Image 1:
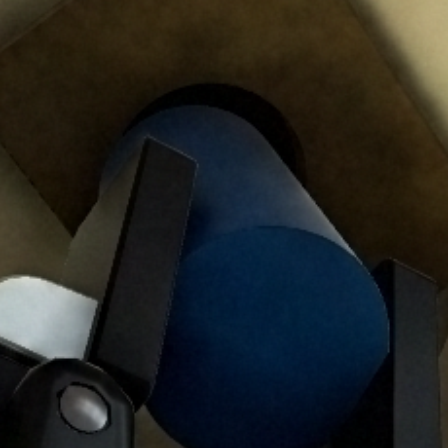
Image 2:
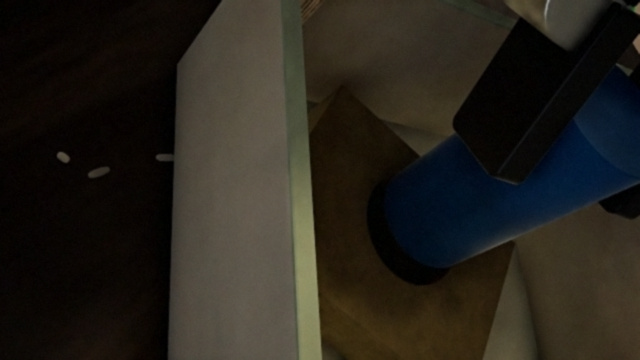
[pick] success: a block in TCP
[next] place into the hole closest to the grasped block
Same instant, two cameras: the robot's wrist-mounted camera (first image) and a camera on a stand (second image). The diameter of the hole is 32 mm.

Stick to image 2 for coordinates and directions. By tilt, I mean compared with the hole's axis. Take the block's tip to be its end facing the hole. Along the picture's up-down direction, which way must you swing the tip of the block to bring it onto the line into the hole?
Upward
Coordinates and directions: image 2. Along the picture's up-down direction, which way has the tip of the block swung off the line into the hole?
Downward
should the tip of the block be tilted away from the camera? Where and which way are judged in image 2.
no
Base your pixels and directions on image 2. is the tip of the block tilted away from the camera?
yes
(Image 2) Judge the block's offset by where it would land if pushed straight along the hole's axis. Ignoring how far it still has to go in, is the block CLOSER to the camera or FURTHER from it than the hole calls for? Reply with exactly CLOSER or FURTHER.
FURTHER
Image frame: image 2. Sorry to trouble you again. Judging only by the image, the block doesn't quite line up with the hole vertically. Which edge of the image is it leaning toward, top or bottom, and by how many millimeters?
Top, 1.3 mm
